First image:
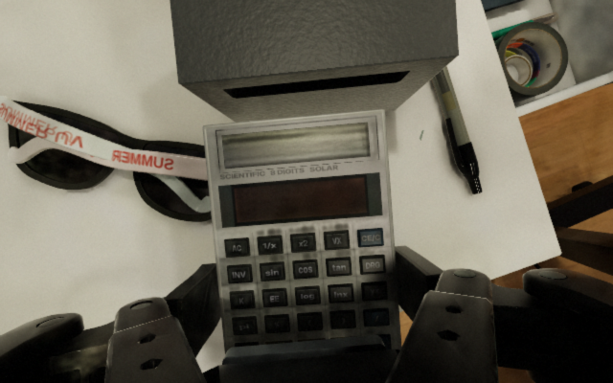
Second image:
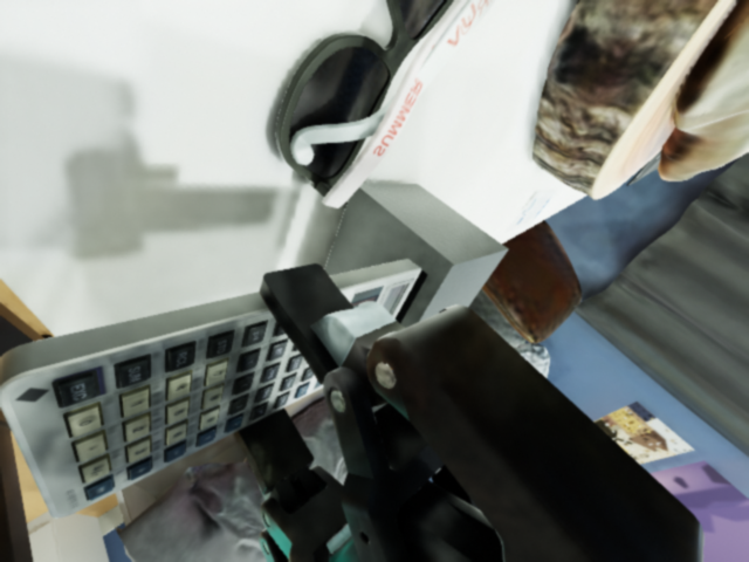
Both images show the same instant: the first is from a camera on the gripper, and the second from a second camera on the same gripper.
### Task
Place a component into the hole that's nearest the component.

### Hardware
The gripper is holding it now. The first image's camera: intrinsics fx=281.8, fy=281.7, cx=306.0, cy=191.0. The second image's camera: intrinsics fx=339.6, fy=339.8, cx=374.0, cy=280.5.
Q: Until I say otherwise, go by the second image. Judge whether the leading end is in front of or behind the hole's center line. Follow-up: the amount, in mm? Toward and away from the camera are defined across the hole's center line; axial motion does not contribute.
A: in front, 11 mm
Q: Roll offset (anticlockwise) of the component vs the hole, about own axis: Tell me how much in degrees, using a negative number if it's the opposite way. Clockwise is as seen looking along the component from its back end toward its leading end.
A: -0.1
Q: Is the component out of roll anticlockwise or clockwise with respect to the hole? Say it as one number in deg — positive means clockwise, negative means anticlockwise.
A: +0.1
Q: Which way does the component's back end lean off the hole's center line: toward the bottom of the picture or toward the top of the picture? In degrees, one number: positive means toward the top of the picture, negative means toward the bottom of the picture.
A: -0.2
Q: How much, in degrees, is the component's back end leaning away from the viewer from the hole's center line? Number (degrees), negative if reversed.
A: -0.3
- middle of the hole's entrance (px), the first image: [315, 85]
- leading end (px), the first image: [293, 119]
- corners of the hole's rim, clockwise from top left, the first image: [222, 89], [410, 70], [400, 82], [232, 98]
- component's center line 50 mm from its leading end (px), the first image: [303, 243]
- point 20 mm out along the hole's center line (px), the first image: [319, 134]
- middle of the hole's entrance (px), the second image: [392, 316]
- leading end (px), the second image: [387, 315]
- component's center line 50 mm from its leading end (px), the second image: [307, 346]
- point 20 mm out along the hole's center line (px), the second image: [367, 326]
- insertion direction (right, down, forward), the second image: [0.69, -0.19, 0.69]
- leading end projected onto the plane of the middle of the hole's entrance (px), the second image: [403, 309]
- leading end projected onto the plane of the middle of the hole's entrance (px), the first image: [290, 84]
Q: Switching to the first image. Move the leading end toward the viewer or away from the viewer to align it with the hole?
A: away
